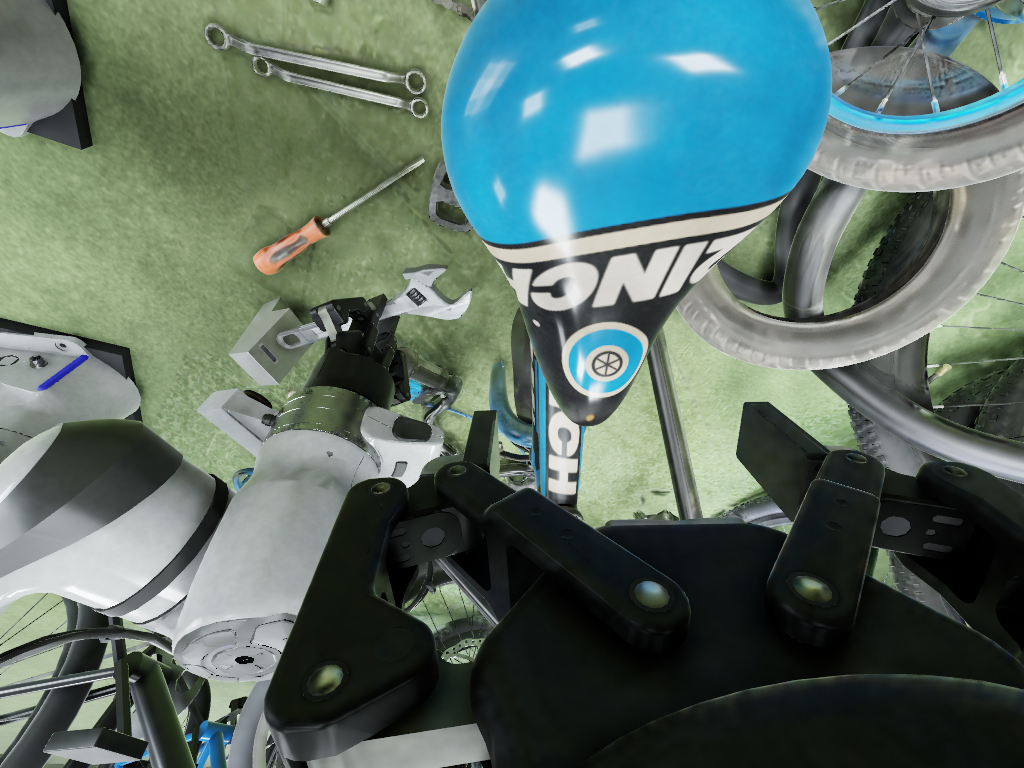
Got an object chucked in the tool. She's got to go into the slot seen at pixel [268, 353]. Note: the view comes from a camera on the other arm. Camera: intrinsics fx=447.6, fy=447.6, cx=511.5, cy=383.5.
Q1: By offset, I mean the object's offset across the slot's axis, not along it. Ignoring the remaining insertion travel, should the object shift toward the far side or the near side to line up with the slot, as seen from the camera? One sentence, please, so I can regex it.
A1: It should shift toward the near side.
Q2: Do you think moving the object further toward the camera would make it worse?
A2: No
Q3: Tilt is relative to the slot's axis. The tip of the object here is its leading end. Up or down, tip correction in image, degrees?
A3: Up 8°
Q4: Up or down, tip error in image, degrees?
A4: Down 8°
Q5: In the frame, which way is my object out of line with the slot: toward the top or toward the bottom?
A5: top
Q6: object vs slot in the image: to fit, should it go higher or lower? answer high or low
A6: low
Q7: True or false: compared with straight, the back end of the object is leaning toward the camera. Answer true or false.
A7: false
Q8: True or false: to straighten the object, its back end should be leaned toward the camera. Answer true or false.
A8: true
